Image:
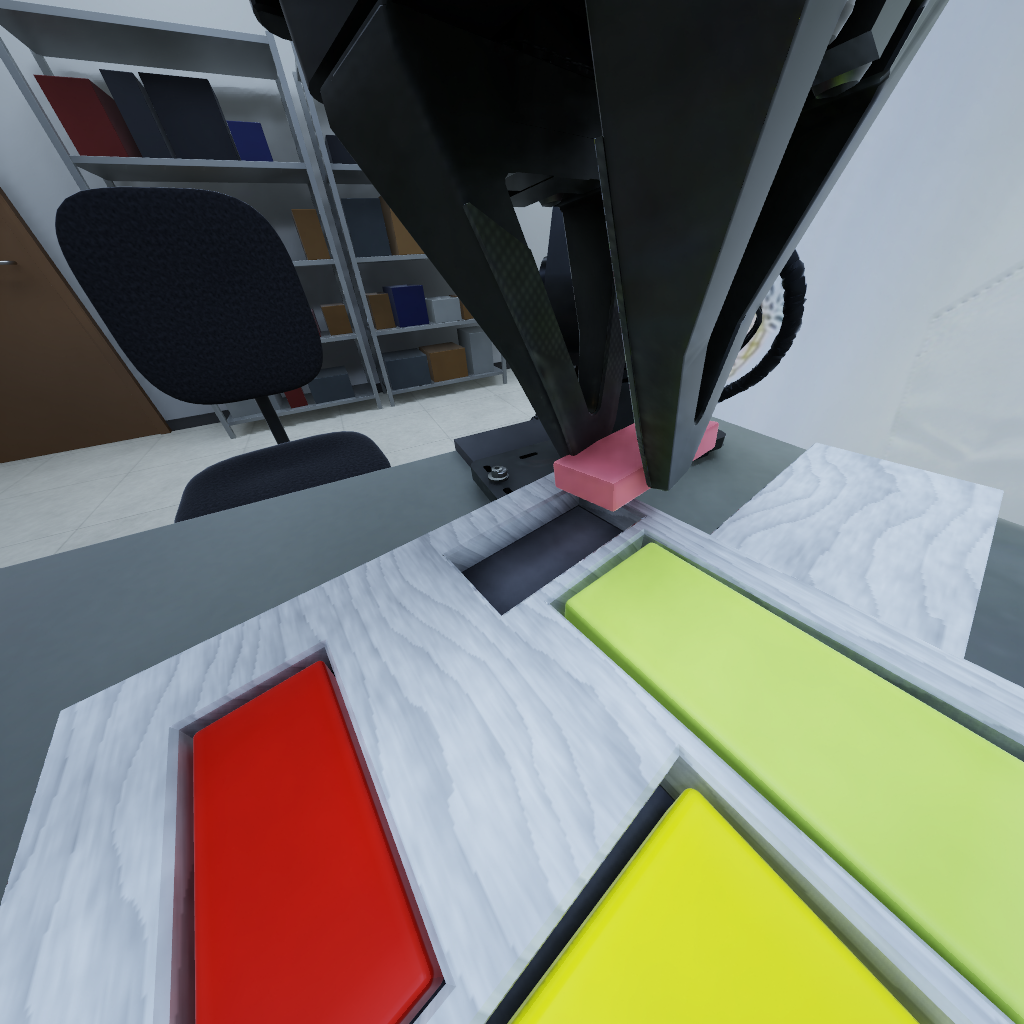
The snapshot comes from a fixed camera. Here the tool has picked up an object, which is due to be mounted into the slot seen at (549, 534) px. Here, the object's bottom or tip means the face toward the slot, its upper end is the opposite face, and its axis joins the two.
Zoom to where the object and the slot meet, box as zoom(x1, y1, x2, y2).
zoom(260, 280, 810, 830)
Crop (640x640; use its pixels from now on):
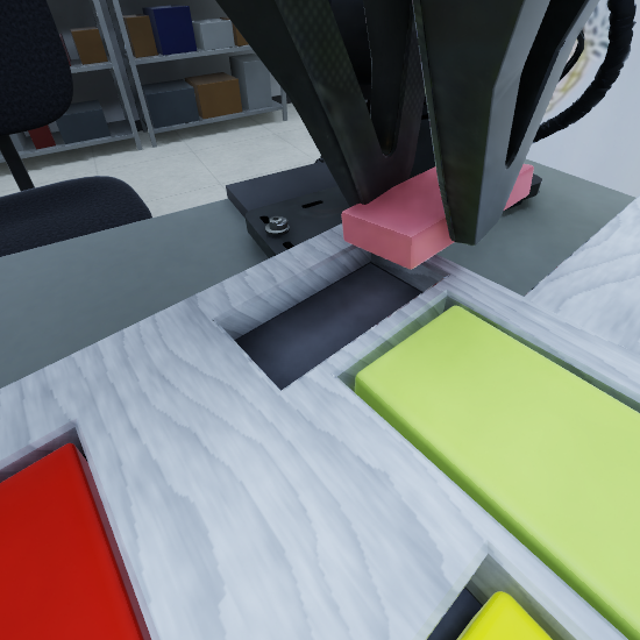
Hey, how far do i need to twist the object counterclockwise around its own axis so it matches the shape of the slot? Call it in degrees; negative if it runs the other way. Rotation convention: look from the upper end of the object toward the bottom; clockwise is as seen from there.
1.1
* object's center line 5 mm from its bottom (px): (440, 197)
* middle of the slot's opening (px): (336, 295)
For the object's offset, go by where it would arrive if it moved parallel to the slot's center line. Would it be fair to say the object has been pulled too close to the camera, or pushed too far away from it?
pushed
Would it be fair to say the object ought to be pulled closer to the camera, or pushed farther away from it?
pulled
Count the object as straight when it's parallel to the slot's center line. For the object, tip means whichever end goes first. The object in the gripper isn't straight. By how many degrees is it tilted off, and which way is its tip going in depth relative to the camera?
3.1°, tip toward the camera
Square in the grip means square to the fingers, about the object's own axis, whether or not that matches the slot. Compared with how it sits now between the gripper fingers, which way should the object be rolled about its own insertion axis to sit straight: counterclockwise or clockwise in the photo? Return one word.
counterclockwise
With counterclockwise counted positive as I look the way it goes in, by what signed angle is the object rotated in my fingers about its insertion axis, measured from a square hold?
-9.9°
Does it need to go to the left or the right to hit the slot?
left
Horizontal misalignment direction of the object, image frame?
right
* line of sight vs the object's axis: 64.0°
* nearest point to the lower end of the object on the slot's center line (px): (336, 267)
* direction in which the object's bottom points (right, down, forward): [0.15, 0.84, 0.53]
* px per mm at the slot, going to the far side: 3.2
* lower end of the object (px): (439, 218)
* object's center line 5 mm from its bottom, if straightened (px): (442, 198)
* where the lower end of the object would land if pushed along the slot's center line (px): (433, 245)
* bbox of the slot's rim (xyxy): [214, 235, 448, 391]
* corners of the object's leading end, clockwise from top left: (342, 241), (458, 180), (530, 195), (411, 272)
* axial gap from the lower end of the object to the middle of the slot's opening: 7.5 mm
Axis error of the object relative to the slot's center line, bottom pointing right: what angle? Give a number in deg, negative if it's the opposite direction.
6.5
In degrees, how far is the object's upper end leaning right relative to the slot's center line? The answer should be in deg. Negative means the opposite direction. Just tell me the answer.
-6.5
